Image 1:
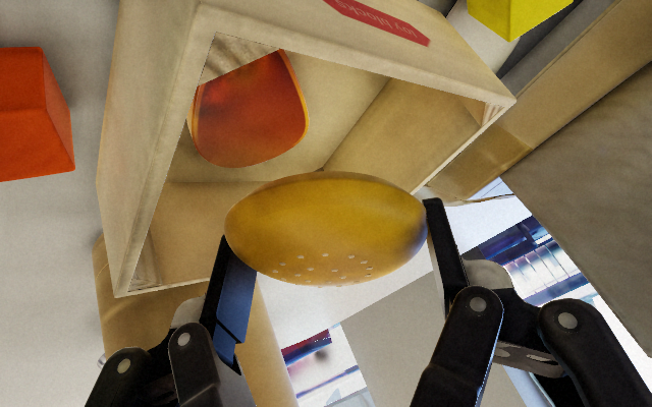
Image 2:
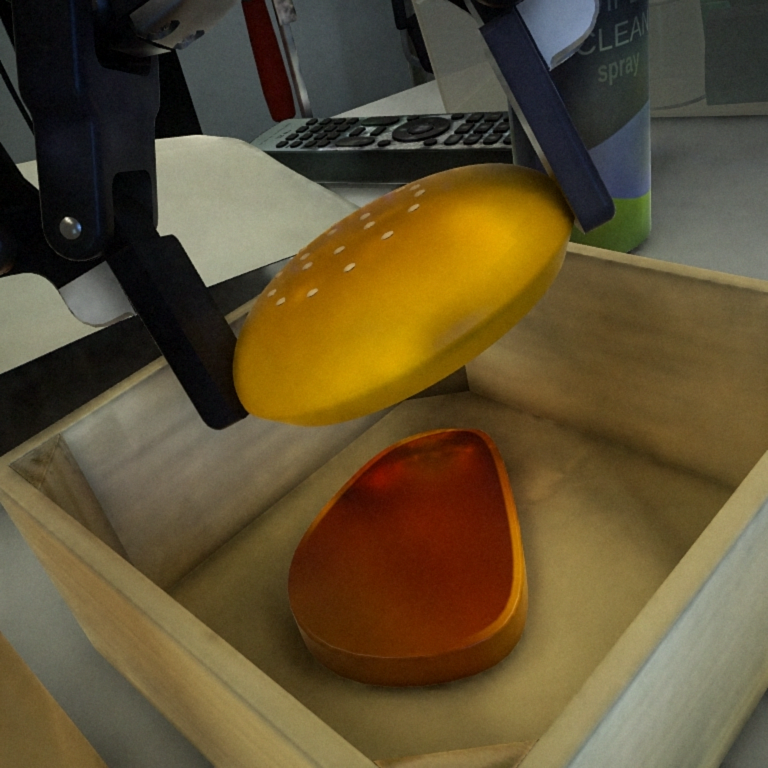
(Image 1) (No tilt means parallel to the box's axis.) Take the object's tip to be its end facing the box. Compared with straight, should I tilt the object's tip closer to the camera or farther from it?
Closer to the camera.

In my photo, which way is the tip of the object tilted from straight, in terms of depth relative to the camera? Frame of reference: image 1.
Away from the camera

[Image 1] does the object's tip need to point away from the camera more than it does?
no

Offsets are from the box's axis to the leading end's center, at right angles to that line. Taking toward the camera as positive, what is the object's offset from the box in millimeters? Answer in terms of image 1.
7 mm

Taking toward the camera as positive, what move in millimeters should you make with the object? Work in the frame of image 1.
-7 mm

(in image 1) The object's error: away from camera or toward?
Toward the camera.

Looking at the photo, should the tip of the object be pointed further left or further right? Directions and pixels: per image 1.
It should be pointed further left.

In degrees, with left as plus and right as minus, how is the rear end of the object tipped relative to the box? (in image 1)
+19.7°

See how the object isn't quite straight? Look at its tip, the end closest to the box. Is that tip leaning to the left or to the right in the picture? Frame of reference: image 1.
Right
